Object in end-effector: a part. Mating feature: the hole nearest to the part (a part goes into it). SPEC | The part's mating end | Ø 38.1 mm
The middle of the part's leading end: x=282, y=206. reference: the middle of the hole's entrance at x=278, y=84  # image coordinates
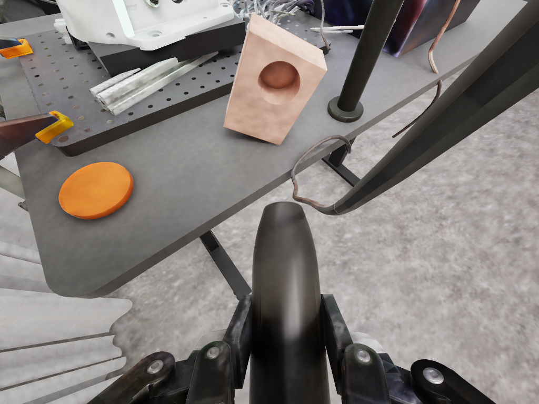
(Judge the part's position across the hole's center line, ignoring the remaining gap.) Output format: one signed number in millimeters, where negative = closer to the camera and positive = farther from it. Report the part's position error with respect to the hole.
7.8

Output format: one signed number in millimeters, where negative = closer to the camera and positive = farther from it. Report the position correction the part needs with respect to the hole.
-7.8

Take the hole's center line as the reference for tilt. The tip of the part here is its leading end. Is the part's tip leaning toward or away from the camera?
It's leaning toward the camera.

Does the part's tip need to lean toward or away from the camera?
It needs to lean away from the camera.

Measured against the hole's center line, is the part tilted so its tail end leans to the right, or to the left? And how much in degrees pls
0 deg

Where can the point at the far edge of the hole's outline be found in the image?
x=279, y=104

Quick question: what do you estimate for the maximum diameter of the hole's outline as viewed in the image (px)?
44 px

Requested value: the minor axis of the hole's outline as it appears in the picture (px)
42 px

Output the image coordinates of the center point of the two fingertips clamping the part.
x=286, y=309

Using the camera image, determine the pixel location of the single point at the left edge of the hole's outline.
x=257, y=86

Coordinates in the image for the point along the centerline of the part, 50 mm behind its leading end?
x=285, y=288

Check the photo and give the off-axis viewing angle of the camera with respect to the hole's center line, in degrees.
29 deg

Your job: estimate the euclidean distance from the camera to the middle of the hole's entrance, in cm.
22.2 cm

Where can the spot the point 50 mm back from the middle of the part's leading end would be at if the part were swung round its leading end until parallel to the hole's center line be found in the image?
x=285, y=287

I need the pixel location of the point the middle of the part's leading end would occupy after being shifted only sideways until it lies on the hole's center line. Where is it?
x=281, y=200

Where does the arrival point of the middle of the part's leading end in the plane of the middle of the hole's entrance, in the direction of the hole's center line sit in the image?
x=279, y=92

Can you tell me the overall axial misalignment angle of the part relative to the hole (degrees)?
10 deg
